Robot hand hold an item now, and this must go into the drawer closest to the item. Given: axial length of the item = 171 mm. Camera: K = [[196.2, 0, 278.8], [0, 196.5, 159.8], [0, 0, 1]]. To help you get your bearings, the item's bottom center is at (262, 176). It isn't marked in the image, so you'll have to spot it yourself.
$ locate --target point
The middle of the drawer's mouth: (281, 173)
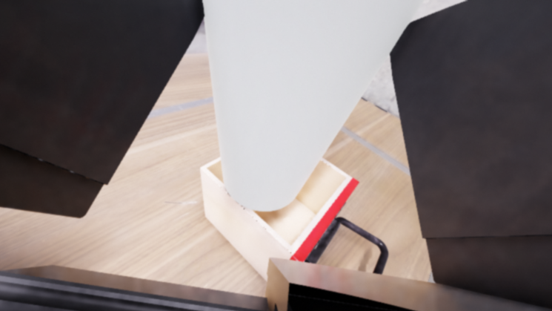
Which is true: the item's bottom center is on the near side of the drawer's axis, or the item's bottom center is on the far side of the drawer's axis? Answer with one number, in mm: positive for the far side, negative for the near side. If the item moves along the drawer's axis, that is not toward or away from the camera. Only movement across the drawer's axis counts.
-15.7
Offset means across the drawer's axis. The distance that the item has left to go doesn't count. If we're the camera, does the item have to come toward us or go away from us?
away from us
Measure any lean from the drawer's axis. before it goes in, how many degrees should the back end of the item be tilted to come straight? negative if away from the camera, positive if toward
-5°
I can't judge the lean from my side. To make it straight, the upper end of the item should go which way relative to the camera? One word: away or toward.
away
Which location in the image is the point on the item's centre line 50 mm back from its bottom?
(272, 138)
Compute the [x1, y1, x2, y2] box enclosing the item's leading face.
[223, 148, 299, 212]
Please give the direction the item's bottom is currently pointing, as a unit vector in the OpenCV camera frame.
[-0.20, 0.63, 0.75]
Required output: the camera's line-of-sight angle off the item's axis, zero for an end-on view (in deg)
36°
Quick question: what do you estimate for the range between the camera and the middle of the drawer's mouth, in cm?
20.0 cm
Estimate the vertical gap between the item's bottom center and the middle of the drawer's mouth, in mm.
5.3 mm
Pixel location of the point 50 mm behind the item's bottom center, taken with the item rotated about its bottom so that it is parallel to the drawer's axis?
(272, 134)
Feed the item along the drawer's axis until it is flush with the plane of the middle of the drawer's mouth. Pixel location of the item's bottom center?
(262, 180)
